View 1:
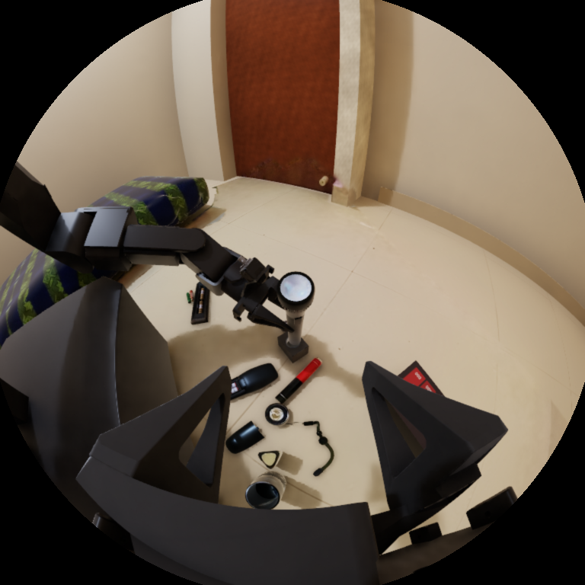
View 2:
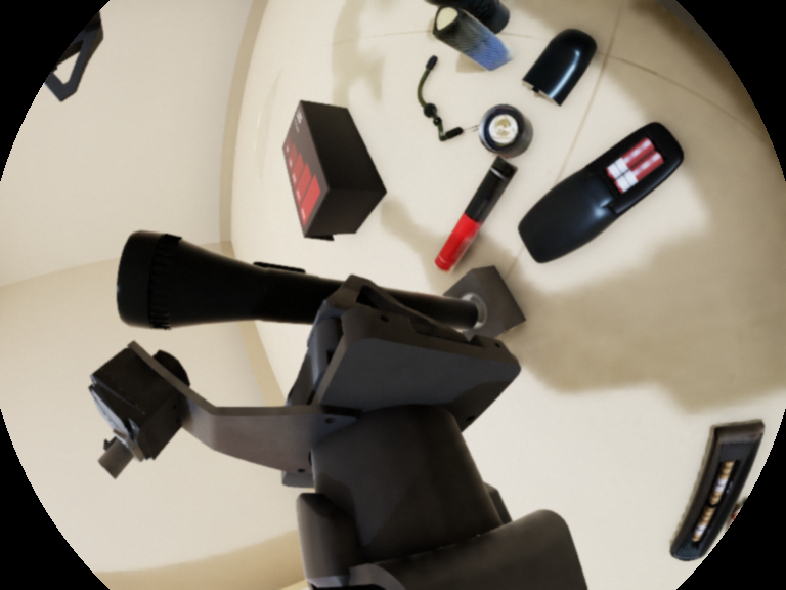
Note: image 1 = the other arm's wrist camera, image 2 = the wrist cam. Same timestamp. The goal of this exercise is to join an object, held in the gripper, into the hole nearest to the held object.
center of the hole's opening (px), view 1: (293, 341)
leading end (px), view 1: (294, 339)
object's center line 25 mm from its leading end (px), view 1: (294, 336)
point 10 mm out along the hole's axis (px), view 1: (293, 339)
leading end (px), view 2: (465, 315)
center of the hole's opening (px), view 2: (471, 310)
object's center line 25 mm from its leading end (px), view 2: (448, 313)
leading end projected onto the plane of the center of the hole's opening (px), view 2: (468, 314)
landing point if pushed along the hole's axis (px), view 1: (294, 340)

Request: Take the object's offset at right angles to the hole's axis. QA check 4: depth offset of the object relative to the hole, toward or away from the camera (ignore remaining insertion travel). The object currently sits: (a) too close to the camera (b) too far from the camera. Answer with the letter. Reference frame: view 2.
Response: b

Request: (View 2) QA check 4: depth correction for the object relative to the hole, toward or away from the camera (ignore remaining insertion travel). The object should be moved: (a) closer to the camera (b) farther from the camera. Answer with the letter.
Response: a

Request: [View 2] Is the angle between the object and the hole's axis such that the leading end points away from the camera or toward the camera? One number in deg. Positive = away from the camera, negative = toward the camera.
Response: 6

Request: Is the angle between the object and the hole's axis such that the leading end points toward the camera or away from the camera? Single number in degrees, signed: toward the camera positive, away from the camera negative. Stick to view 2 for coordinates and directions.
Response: -6

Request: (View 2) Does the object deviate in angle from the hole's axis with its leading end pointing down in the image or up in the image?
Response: down

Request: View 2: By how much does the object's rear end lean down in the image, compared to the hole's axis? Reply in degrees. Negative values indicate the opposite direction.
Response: -14

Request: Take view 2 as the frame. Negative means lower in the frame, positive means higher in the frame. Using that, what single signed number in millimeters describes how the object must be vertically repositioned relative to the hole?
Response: +2.2 mm

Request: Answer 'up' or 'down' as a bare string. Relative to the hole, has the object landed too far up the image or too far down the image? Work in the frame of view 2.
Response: down

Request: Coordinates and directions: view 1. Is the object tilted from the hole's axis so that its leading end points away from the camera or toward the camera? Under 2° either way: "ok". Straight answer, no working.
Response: away

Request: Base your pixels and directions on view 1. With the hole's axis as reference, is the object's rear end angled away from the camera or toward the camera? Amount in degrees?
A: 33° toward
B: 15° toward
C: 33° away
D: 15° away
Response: B
